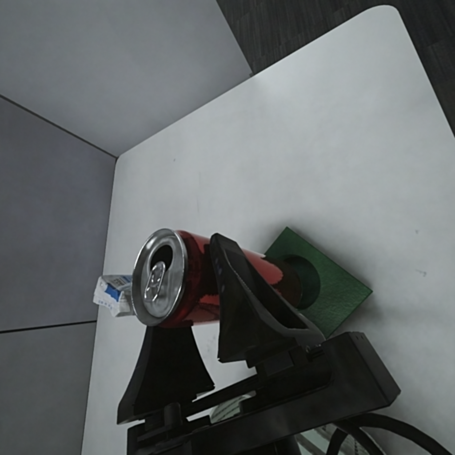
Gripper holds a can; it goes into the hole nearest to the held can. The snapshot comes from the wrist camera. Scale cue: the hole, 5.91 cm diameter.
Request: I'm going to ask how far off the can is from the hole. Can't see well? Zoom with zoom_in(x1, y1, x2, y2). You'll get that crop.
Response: zoom_in(120, 160, 360, 400)
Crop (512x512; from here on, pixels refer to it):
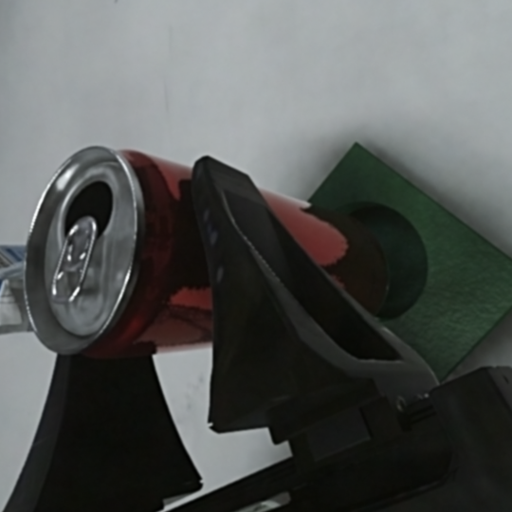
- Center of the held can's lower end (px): [338, 272]
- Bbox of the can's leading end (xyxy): [294, 219, 390, 329]
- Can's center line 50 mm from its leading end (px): [281, 266]
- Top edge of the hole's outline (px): [359, 201]
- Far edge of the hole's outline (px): [308, 260]
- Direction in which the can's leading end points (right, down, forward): [0.66, 0.25, 0.71]
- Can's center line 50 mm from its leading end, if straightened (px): [299, 273]
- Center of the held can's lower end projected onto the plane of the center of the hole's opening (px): [342, 272]
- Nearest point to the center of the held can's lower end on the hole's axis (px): [360, 260]
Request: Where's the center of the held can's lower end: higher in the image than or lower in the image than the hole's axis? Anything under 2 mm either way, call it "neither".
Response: Lower
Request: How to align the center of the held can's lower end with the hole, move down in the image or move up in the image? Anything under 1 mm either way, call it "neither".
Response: Up
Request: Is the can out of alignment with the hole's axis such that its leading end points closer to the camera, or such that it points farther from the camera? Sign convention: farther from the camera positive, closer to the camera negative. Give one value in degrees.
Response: -10
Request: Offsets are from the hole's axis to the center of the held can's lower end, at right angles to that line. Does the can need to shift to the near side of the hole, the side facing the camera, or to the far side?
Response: near
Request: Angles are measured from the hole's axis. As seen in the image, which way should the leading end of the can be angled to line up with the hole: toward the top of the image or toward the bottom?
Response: top
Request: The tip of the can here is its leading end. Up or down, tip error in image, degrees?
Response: Down 3°
